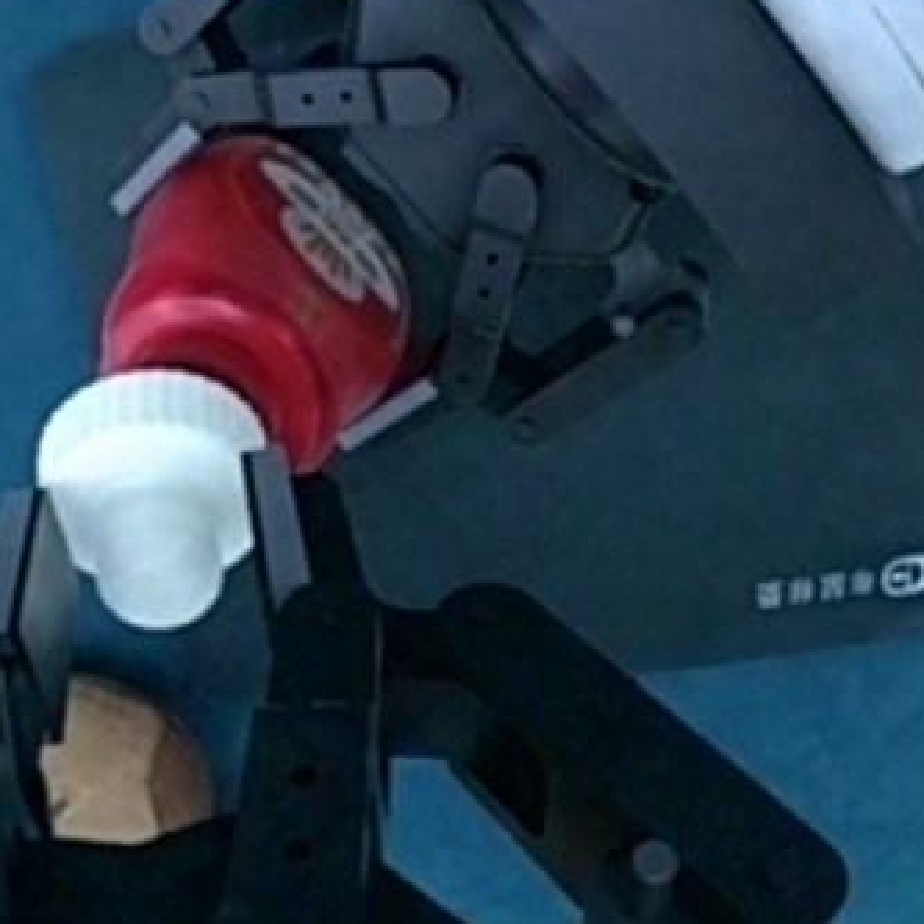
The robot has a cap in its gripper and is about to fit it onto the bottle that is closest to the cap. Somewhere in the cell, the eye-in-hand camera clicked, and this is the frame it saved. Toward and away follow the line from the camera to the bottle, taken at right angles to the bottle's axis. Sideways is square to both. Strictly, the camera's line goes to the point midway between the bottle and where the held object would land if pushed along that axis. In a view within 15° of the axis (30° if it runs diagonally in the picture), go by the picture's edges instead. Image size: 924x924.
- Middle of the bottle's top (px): [189, 429]
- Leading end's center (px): [153, 458]
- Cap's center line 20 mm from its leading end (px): [157, 544]
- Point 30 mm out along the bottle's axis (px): [146, 503]
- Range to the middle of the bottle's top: 19.4 cm
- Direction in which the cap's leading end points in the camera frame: [-0.06, -0.68, 0.73]
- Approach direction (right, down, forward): [0.23, -0.40, 0.89]
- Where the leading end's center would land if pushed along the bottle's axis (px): [171, 428]

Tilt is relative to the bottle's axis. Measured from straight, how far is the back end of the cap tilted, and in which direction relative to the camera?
9°, away from the camera

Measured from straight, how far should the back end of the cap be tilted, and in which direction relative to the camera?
9°, toward the camera

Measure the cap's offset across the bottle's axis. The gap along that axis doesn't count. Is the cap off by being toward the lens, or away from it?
Away from the lens, 1.9 mm.

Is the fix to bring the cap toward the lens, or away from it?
Toward the lens, 1.9 mm.

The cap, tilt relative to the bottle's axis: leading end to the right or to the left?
Left

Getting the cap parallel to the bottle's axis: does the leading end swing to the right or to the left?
Right

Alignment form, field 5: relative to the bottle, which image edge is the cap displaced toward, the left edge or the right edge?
Left edge

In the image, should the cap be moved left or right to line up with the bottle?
Right
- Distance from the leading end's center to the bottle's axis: 3.4 mm
